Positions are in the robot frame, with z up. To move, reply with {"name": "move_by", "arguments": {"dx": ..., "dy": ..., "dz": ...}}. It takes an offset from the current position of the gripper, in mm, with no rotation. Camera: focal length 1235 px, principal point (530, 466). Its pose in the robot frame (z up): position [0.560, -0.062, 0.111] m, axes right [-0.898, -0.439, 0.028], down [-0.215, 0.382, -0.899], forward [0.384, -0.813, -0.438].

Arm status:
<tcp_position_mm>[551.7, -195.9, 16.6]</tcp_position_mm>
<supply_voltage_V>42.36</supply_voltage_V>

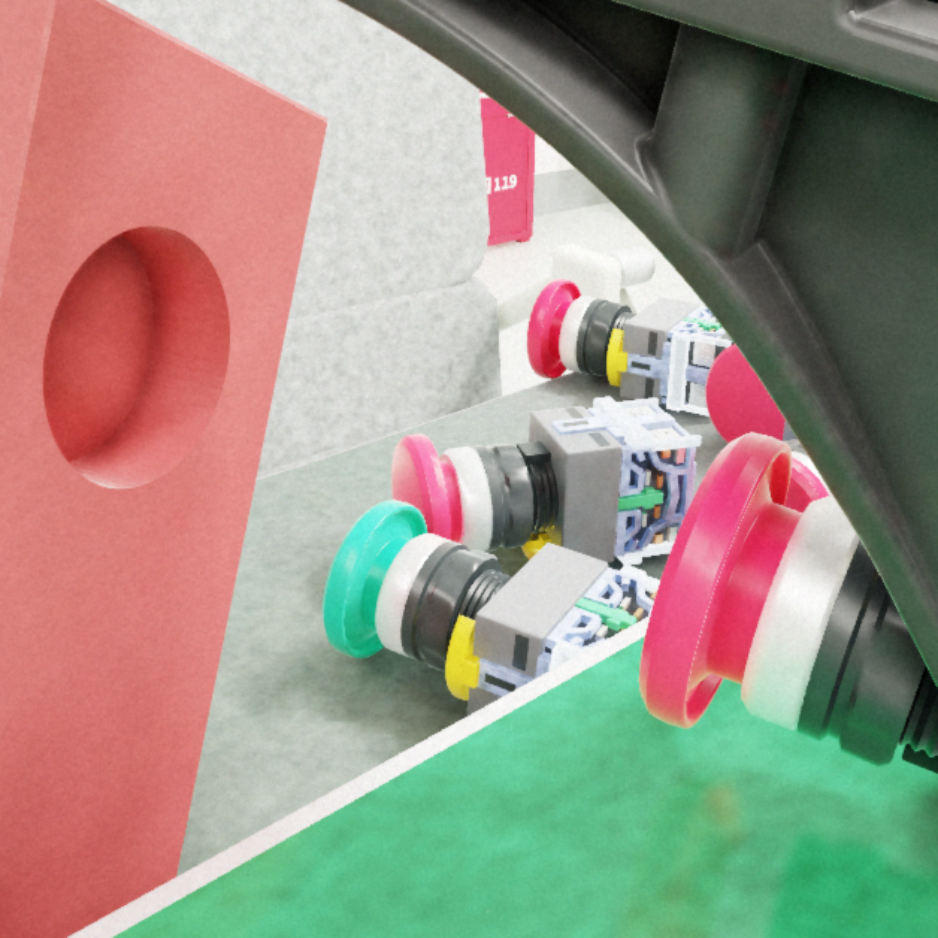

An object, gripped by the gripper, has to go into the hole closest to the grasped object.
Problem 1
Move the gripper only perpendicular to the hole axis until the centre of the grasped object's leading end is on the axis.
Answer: {"name": "move_by", "arguments": {"dx": 0.0, "dy": 2.1, "dz": 12.7}}
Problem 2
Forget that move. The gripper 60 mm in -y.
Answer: {"name": "move_by", "arguments": {"dx": 0.0, "dy": -60.0, "dz": 0.0}}
